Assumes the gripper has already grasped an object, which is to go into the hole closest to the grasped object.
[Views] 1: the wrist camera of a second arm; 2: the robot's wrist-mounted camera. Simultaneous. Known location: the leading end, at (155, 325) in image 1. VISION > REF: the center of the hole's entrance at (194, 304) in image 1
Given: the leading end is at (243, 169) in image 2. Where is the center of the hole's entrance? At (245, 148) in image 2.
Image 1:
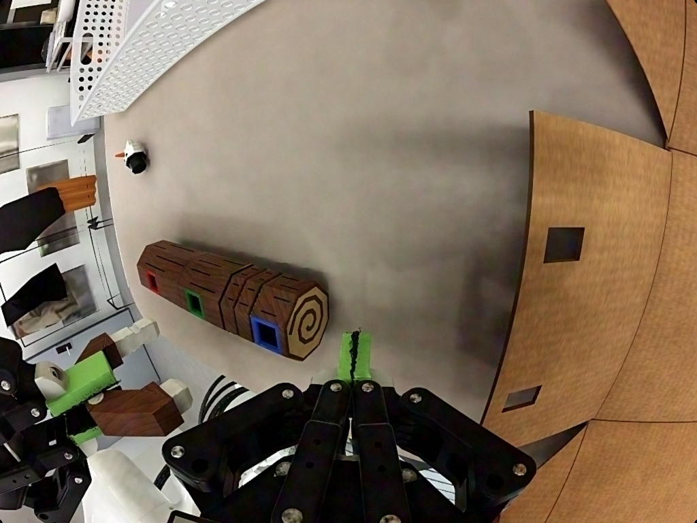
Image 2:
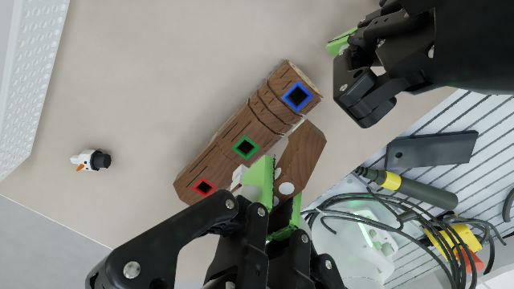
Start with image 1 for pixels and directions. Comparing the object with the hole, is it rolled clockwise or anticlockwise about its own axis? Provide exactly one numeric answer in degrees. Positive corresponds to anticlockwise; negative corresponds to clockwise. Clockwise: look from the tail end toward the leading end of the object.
1
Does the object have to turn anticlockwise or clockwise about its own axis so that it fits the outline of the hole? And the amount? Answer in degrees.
clockwise, 1°
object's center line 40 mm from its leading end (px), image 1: (106, 351)
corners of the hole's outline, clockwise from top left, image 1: (187, 293), (198, 298), (202, 315), (191, 310)
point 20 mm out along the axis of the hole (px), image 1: (172, 315)
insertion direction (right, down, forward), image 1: [0.46, -0.31, 0.83]
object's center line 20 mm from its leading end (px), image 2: (241, 183)
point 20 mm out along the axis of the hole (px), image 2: (244, 158)
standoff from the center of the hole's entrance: 34.2 mm
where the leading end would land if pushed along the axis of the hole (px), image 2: (245, 149)
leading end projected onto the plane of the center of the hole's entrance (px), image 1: (193, 305)
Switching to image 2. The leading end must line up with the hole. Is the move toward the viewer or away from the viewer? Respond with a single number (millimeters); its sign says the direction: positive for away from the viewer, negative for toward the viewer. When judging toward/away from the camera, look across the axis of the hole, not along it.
-2.1
